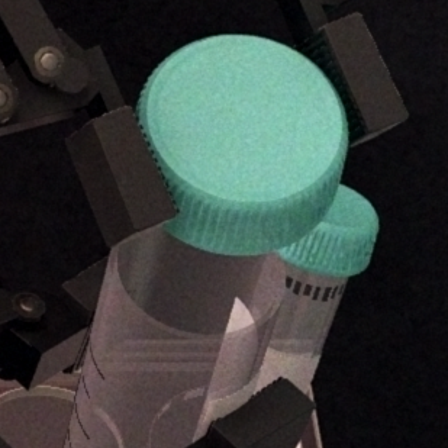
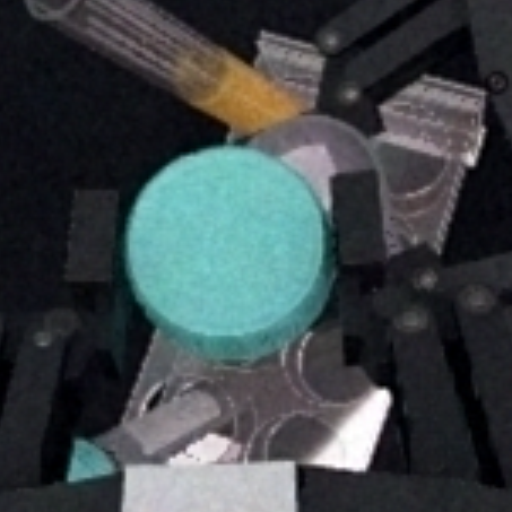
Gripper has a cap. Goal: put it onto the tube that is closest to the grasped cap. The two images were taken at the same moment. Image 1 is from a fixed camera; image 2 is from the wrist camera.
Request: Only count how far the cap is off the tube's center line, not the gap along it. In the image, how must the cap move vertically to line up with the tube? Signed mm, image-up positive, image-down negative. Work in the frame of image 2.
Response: +13.3 mm
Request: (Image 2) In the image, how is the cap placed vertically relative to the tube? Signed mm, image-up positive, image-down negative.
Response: -13.3 mm
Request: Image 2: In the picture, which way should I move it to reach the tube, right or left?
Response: right
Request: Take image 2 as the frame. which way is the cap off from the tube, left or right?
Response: left
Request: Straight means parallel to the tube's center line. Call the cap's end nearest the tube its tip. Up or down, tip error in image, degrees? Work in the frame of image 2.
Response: Down 6°
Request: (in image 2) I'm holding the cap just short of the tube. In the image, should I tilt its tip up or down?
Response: Up
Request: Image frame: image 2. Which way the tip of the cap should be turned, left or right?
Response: It should be turned to the right.
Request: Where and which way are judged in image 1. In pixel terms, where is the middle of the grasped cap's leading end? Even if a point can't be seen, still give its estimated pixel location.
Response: (233, 163)
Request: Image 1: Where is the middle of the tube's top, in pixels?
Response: (198, 268)
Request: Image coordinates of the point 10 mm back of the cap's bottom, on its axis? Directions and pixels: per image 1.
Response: (241, 130)
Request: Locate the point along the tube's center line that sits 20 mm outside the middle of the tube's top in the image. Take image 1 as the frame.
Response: (220, 188)
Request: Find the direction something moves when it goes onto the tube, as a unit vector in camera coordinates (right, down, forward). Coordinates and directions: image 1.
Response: [-0.24, 0.64, 0.73]
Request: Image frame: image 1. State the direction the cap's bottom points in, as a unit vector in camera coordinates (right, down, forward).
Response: [-0.20, 0.52, 0.83]
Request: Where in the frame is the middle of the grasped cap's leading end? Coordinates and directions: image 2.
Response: (233, 262)
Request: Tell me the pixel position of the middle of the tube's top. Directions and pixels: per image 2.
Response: (306, 190)
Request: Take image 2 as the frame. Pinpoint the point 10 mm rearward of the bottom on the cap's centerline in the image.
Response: (227, 247)
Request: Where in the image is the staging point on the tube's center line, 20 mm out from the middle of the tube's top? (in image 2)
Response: (290, 164)
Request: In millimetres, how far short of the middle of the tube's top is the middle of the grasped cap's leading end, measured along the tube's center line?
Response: 6.0 mm
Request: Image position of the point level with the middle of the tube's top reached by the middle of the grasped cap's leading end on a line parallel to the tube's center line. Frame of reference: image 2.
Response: (240, 266)
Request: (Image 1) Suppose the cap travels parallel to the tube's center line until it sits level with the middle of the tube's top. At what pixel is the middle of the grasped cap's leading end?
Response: (226, 187)
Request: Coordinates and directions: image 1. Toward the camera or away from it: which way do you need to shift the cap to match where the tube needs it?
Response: Toward
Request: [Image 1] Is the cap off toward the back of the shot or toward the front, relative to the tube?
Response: Toward the back
